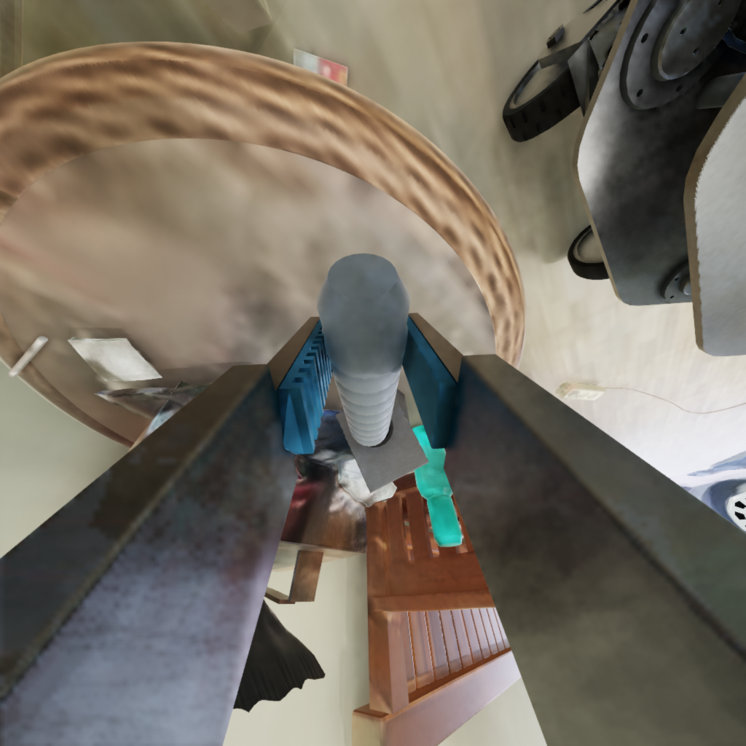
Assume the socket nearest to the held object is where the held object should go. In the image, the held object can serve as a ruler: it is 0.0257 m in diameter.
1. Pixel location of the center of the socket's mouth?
(373, 427)
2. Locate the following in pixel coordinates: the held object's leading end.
(369, 427)
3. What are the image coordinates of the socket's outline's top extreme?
(373, 407)
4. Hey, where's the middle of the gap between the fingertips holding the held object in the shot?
(365, 338)
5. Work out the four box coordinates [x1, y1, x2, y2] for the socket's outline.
[354, 407, 393, 447]
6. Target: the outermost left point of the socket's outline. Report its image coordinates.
(354, 427)
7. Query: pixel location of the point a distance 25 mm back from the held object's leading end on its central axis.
(368, 414)
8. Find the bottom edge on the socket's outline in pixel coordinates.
(373, 447)
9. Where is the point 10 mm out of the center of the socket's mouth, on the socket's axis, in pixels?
(373, 427)
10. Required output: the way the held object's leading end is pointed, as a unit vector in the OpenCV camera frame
[0.00, 0.50, 0.87]
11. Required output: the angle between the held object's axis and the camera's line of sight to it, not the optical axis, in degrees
16.7
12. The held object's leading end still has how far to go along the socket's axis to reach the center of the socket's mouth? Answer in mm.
Can't tell exactly when looking along the axis: about 4 to 22 mm. A side view would help.
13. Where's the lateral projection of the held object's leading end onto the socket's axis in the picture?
(373, 427)
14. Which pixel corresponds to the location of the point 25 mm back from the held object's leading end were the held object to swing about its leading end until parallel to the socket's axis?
(368, 427)
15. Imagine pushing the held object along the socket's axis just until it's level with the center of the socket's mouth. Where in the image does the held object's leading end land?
(369, 427)
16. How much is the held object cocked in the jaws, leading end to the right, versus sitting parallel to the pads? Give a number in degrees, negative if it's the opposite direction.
0.1
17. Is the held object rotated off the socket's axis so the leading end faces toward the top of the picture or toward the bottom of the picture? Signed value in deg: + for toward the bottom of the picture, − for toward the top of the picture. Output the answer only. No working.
17.2
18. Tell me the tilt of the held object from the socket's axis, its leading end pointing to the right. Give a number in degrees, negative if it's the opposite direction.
-0.8
